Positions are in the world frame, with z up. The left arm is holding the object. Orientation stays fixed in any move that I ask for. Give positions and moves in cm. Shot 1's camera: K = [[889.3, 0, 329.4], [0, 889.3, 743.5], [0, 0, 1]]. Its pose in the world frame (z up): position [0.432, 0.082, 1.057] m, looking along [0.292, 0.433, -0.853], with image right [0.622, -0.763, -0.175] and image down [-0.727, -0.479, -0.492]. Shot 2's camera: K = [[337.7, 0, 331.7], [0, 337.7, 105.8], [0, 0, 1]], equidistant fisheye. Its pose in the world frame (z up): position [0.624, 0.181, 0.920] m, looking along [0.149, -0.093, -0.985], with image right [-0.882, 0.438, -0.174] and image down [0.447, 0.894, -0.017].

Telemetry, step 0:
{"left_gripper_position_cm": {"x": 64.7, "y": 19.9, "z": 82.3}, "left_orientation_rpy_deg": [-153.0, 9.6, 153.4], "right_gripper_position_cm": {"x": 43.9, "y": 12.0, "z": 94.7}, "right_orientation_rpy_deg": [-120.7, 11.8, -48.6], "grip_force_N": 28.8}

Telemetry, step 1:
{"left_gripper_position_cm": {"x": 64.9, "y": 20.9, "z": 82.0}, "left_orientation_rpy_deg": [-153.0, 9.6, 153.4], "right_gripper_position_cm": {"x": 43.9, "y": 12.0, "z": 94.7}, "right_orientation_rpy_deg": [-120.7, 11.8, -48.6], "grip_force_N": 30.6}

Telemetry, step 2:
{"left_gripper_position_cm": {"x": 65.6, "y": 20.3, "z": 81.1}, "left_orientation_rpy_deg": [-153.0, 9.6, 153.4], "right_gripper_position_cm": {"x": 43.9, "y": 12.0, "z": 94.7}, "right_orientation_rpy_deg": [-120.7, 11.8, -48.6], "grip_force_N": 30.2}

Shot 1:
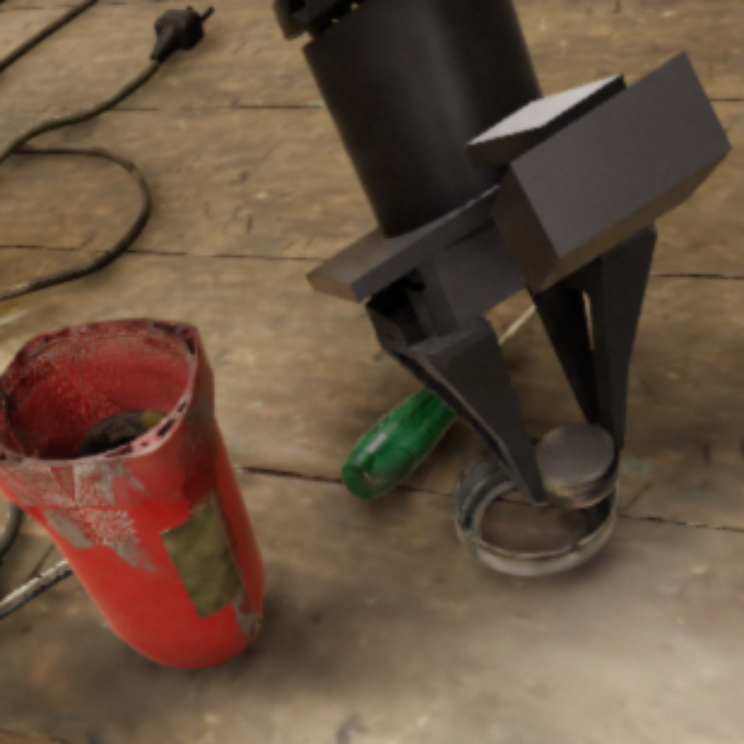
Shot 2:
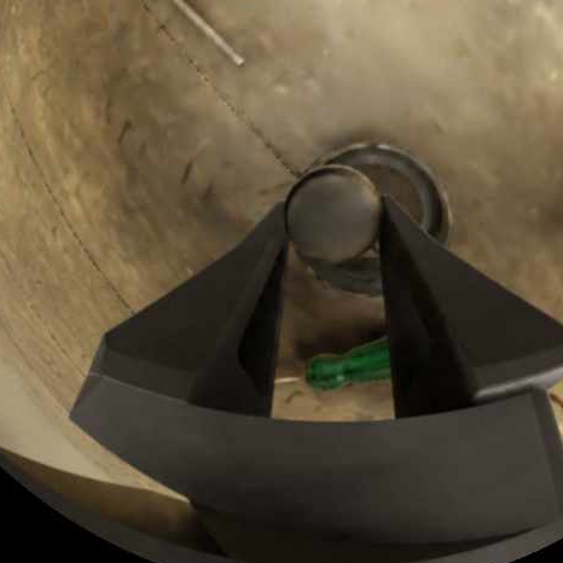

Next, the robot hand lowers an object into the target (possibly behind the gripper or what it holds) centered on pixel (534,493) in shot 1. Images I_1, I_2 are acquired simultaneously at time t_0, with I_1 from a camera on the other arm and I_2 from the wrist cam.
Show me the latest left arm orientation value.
[-153.0, 9.6, 153.4]

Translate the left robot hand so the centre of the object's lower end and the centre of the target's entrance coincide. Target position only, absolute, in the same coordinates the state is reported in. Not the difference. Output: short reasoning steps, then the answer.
Now at {"x": 65.6, "y": 20.3, "z": 81.1}
Move by {"x": -0.6, "y": 1.3, "z": -1.0}
x: 65.6 - 0.6 = 65.0
y: 20.3 + 1.3 = 21.6
z: 81.1 - 1.0 = 80.1
=> {"x": 65.0, "y": 21.6, "z": 80.1}

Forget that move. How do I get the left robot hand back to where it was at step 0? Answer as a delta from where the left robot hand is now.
{"x": -0.9, "y": -0.4, "z": 1.2}

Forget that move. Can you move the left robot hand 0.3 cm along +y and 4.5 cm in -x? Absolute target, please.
{"x": 61.1, "y": 20.6, "z": 81.1}
